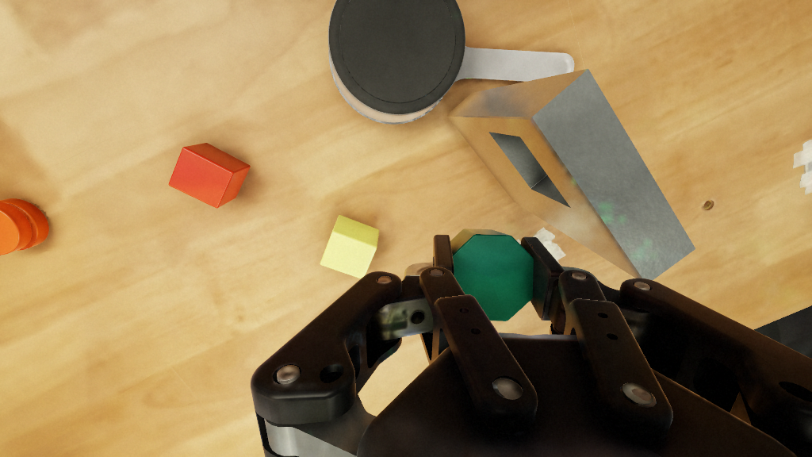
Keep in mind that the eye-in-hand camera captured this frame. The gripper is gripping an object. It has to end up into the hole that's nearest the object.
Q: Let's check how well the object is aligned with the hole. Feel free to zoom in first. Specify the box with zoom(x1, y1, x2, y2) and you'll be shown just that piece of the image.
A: zoom(420, 70, 760, 410)
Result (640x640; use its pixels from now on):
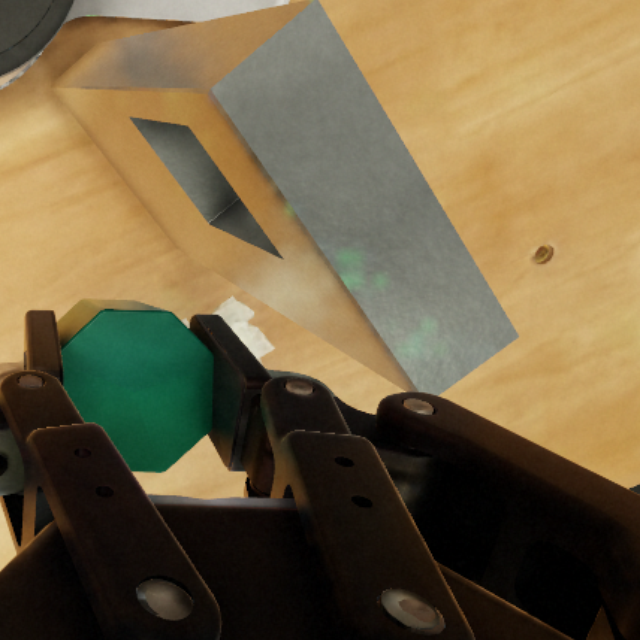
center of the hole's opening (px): [200, 182]
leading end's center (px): [173, 326]
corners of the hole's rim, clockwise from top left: [128, 116], [188, 125], [284, 260], [208, 224]
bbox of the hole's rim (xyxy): [128, 116, 284, 260]
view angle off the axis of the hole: 77 degrees
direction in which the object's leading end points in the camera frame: [0.72, -0.70, -0.07]
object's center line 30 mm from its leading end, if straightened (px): [81, 400]
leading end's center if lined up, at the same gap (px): [111, 256]
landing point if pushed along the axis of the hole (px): [268, 251]
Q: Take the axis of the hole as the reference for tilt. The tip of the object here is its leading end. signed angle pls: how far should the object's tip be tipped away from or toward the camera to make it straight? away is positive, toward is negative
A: -3°
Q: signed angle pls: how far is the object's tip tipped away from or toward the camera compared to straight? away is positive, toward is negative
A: +3°
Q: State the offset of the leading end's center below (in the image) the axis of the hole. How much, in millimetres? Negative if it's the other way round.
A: +24.1
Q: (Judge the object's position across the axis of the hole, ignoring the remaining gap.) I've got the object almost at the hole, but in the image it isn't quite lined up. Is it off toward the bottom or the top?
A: bottom
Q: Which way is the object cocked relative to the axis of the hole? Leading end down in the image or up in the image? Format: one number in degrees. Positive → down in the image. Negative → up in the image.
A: -4
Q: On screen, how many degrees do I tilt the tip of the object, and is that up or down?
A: 4°, down
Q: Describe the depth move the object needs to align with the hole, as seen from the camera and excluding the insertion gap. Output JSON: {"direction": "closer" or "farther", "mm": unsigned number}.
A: {"direction": "farther", "mm": 3.7}
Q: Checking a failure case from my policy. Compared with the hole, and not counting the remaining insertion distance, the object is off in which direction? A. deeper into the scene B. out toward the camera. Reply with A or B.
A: B
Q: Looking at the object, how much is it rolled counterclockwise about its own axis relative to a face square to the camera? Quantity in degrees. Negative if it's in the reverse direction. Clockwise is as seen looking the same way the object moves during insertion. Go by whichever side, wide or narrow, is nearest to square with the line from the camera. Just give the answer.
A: -15
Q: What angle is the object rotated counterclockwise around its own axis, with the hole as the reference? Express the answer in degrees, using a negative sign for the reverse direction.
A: +16
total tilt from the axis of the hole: 5 degrees
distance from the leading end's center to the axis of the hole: 24.4 mm
